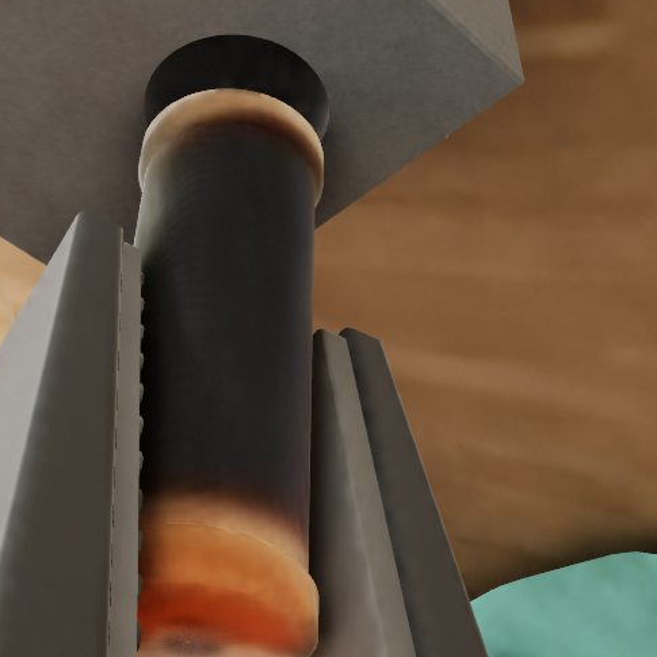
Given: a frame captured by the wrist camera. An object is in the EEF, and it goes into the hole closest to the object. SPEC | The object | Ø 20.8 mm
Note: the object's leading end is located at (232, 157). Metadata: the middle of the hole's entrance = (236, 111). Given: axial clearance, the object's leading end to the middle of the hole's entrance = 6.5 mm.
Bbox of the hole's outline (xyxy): [143, 34, 329, 181]
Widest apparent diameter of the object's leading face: 181 px
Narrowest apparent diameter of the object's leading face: 136 px
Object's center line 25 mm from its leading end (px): (217, 322)
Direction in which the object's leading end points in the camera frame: [0.04, -0.70, 0.71]
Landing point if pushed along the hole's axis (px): (235, 121)
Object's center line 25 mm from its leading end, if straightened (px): (218, 320)
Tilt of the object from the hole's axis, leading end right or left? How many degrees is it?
0.3° right
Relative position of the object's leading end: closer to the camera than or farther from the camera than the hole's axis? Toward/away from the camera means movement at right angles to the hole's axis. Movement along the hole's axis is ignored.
Farther
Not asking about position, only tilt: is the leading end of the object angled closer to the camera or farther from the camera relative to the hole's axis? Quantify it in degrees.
0.8° closer
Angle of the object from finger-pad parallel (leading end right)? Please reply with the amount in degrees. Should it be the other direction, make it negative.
0.1
